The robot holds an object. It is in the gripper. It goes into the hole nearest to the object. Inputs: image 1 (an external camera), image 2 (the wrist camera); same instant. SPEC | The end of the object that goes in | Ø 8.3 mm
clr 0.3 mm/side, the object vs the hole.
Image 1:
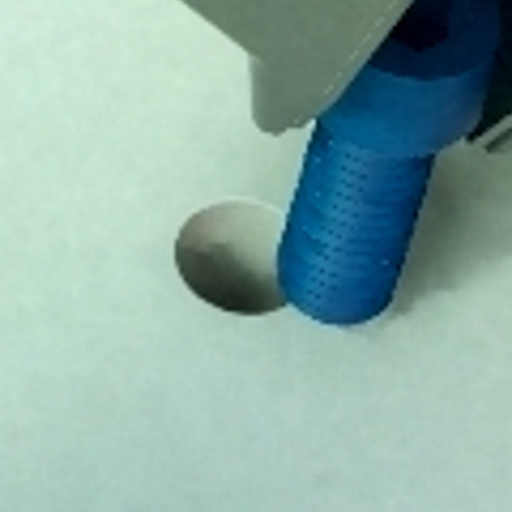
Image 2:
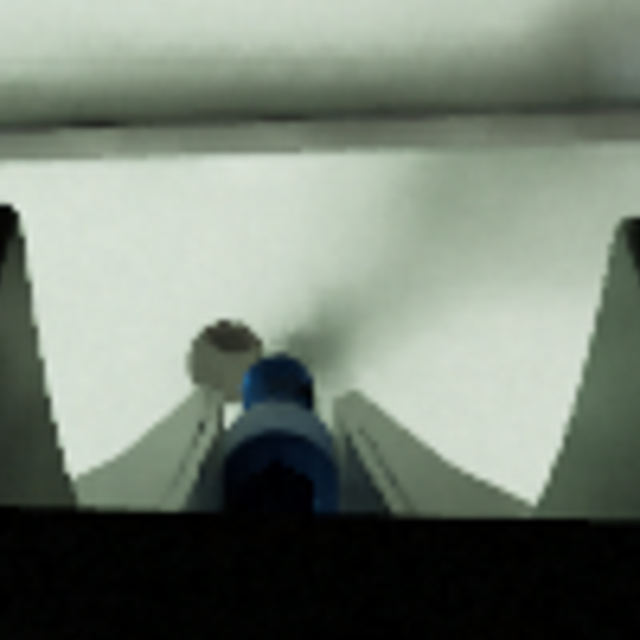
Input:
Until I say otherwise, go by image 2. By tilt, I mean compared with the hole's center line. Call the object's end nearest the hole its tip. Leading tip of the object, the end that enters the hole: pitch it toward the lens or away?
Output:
Toward the lens
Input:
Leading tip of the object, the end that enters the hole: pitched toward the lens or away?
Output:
Away
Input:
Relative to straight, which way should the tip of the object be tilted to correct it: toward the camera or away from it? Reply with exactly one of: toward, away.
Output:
toward
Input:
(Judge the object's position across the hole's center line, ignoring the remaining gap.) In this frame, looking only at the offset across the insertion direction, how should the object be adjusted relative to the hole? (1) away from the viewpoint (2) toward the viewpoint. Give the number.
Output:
2
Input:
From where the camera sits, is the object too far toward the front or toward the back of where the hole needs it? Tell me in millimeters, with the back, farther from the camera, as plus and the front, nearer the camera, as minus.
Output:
+1.6 mm
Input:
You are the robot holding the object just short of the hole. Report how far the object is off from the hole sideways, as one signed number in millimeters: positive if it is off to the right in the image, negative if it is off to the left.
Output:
+6.0 mm
